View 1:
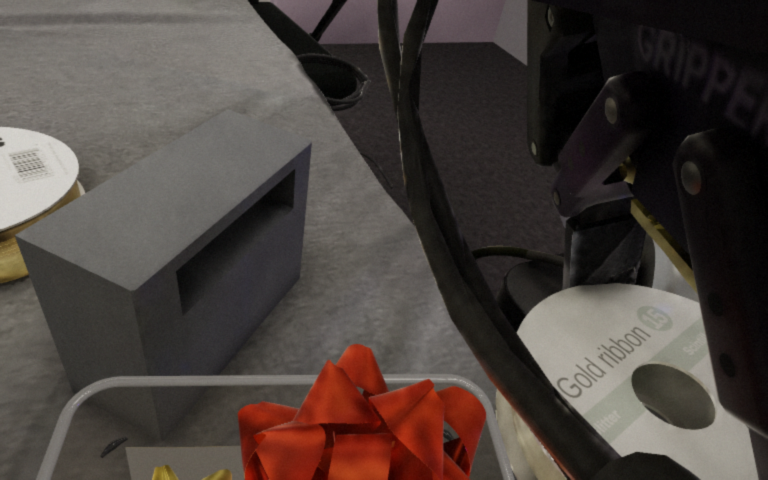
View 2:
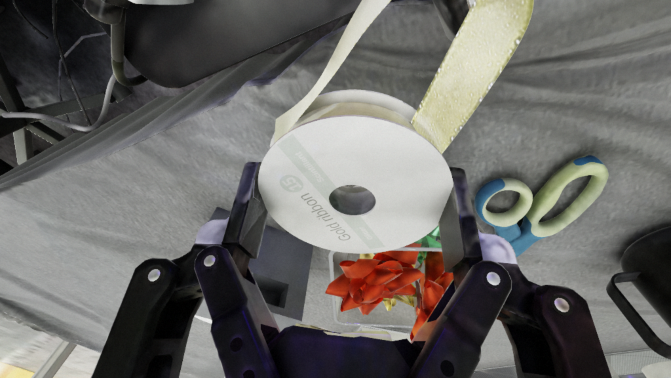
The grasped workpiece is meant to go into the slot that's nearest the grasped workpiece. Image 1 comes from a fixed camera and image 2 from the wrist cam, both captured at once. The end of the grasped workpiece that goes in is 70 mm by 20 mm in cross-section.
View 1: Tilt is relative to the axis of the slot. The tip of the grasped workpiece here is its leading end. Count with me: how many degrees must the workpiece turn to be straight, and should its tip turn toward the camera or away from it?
3 degrees, away from the camera.

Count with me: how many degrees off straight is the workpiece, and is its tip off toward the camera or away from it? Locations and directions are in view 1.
3 degrees, toward the camera.

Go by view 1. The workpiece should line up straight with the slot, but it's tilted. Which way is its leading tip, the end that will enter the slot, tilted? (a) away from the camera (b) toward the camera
b

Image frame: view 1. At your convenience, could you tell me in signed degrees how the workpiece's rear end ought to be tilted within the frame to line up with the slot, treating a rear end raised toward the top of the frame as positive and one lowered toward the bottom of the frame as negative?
-11°

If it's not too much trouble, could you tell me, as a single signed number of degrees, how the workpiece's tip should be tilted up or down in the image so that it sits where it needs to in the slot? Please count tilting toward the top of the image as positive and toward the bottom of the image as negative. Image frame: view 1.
+11°

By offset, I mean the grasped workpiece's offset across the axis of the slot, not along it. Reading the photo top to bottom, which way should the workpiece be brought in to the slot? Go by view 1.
Toward the top

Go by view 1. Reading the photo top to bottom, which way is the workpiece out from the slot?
Toward the bottom

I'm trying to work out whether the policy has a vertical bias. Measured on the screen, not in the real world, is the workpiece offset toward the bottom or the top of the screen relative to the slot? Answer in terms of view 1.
Bottom

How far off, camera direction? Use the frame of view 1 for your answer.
25.1 mm too close to the camera.

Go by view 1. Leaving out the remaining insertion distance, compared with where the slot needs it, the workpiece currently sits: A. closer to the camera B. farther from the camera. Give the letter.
A

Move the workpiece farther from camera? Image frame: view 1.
Yes
